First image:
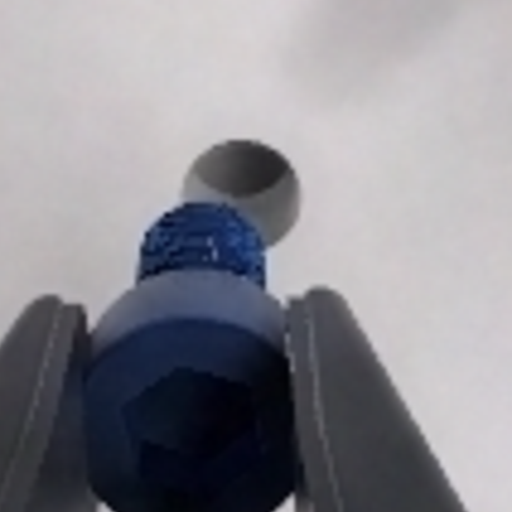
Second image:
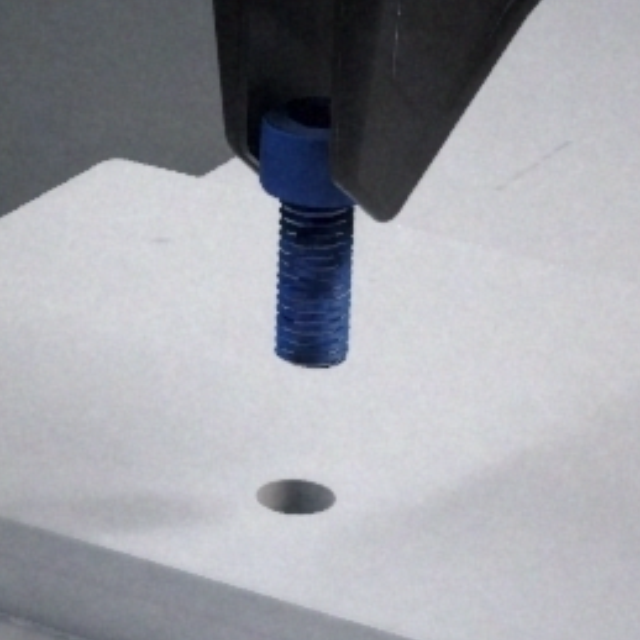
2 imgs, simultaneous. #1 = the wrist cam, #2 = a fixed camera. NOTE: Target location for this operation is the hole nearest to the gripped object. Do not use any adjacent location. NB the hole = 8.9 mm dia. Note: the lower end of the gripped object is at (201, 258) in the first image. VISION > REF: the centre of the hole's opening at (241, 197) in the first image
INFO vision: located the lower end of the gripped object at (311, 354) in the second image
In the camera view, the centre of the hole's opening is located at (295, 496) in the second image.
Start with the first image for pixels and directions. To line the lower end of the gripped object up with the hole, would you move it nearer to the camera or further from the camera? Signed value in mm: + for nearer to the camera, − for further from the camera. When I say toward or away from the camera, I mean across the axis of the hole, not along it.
-2
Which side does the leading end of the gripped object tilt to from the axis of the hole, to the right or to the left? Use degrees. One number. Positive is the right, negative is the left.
1
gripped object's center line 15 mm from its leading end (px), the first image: (196, 341)
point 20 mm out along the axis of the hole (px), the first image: (243, 293)
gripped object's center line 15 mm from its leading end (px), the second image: (317, 230)
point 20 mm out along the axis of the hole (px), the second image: (304, 335)
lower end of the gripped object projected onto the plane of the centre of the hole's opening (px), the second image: (302, 509)
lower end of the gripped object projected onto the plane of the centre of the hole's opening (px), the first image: (204, 169)
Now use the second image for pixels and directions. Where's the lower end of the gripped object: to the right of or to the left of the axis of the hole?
right
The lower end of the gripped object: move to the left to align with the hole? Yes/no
yes
